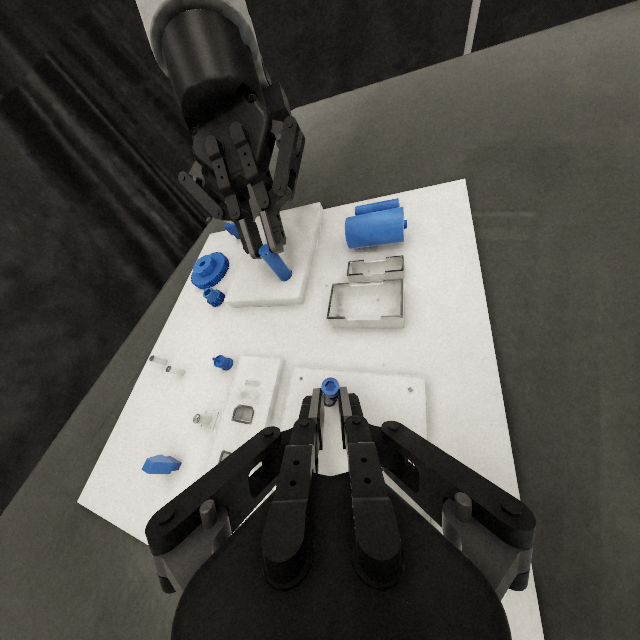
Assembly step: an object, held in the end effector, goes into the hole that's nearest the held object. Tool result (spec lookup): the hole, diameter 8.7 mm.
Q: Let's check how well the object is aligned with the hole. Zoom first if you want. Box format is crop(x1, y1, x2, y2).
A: crop(280, 330, 380, 430)
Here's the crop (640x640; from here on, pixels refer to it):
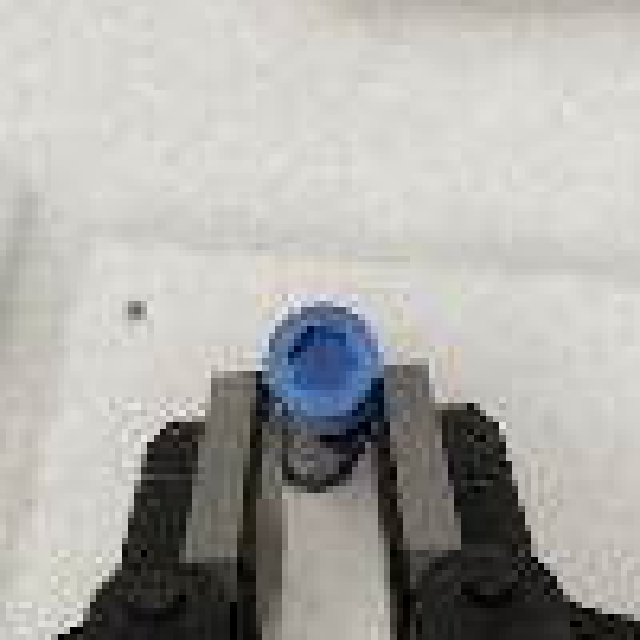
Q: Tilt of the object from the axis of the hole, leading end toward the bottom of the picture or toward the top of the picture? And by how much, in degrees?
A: down, 9°
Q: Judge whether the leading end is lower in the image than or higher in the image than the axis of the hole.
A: higher
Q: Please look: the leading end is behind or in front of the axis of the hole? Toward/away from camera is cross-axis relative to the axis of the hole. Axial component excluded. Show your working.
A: Leading end at (344, 421), hole at (315, 440)
Gap along the axis ≈ 1.2 mm
Pushed straight in, it lands at (347, 422)
Its miss has a component of 22.1 px toward the viewer
Scale that way ≈ 7.57 px/mm
Offset = 22.1 / 7.57 = 2.9 mm
Final answer: in front
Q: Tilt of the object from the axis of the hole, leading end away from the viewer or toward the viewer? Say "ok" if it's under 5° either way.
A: away
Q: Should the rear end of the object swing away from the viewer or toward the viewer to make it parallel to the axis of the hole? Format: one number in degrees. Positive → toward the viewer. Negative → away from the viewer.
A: -8
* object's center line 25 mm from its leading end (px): (321, 366)
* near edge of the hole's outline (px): (346, 455)
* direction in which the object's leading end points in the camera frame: [0.15, 0.53, 0.83]
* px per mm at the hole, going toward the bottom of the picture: 8.2
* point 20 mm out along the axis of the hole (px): (261, 415)
